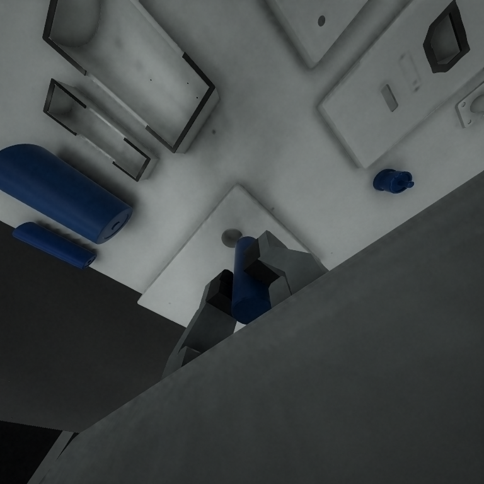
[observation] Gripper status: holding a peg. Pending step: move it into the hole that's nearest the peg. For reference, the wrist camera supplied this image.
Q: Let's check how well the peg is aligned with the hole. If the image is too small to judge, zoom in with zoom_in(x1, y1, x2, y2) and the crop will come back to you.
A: zoom_in(190, 210, 350, 370)
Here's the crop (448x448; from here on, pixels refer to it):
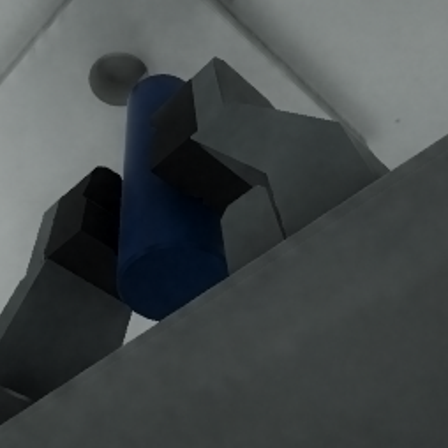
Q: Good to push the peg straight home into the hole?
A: Not yet. Shift the peg 10.8 mm left and 4.7 mm away from the camera. Then slide it straight in.
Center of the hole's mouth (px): (119, 80)
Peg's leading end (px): (162, 104)
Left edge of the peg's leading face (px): (127, 103)
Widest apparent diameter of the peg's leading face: 70 px
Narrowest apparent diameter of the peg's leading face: 60 px
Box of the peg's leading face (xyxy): [127, 73, 196, 133]
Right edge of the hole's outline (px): (150, 80)
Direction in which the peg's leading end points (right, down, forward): [-0.01, -0.47, 0.88]
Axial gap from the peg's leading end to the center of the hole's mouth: 20.9 mm
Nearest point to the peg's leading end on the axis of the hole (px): (115, 120)
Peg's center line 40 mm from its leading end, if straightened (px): (171, 235)
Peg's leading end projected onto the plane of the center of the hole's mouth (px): (159, 65)
